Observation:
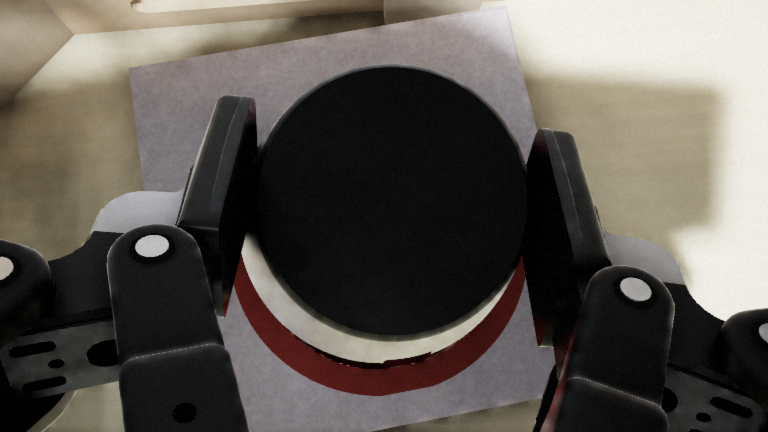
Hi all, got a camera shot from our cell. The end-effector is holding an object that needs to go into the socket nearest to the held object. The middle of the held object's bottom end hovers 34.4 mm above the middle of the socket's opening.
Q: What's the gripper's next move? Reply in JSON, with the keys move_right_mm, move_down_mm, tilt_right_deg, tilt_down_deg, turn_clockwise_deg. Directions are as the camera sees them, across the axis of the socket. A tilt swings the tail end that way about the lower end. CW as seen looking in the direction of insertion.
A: {"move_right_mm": 0.0, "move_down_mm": -0.7, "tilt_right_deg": -2, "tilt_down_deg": -6, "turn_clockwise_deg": 0}
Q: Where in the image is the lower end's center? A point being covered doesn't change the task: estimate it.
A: (381, 219)
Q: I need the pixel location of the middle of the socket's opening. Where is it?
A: (379, 242)
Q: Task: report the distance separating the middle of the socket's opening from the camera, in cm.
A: 19.4 cm
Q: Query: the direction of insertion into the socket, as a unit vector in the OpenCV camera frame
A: [-0.02, 0.20, 0.98]
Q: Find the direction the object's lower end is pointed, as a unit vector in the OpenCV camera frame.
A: [-0.06, 0.09, 0.99]
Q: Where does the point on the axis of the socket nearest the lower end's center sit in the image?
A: (381, 215)
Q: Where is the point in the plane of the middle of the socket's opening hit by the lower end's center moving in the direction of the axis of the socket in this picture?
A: (379, 244)
